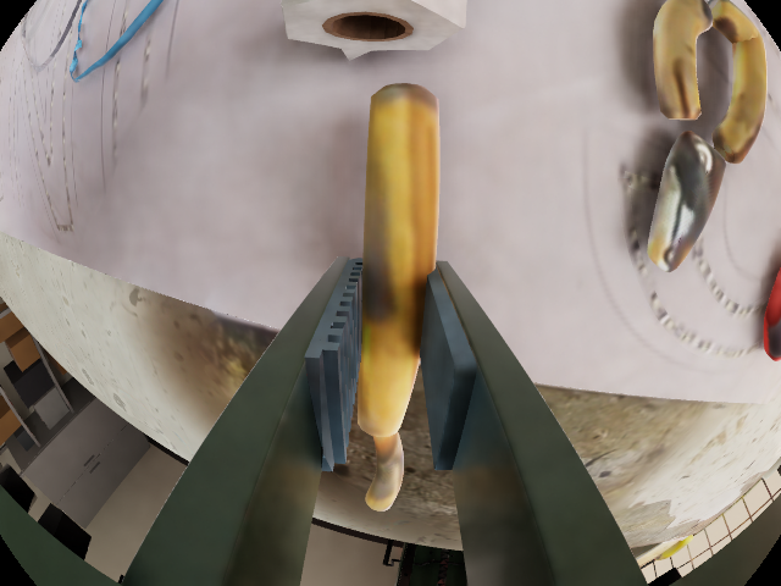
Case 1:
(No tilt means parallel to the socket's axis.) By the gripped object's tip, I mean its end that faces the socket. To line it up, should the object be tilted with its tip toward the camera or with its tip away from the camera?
Tilt it 7° with its tip toward the camera.
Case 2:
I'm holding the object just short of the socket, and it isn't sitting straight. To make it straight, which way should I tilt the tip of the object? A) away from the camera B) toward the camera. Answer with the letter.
B
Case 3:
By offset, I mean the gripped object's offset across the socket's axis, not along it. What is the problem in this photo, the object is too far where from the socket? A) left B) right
B
